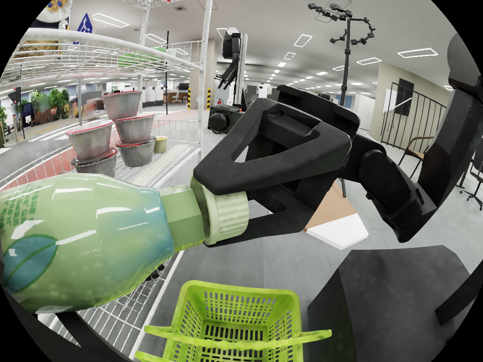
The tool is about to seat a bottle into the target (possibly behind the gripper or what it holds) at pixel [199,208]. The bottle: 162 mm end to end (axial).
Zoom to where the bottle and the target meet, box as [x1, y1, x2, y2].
[0, 140, 220, 360]
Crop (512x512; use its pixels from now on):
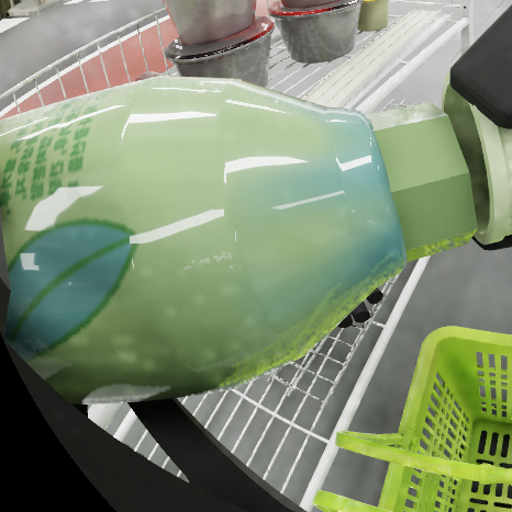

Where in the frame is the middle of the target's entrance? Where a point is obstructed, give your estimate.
x=464, y=158

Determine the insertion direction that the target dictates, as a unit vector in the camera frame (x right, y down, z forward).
[0.88, -0.15, 0.46]

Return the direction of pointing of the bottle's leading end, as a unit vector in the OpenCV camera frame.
[0.84, -0.18, 0.52]

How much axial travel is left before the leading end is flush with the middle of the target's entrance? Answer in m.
0.0032 m

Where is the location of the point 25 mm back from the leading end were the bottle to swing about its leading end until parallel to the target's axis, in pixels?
x=314, y=199

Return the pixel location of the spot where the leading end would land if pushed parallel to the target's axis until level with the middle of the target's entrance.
x=465, y=170

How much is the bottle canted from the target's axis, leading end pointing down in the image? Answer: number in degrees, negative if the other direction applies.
-3

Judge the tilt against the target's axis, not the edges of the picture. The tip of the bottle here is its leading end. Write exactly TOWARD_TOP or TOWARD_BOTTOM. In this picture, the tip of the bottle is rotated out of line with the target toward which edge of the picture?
TOWARD_TOP

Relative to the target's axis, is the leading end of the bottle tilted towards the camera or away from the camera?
Away

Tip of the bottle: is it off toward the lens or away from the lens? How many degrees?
Away from the lens, 4°

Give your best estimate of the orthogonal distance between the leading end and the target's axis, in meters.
0.0025
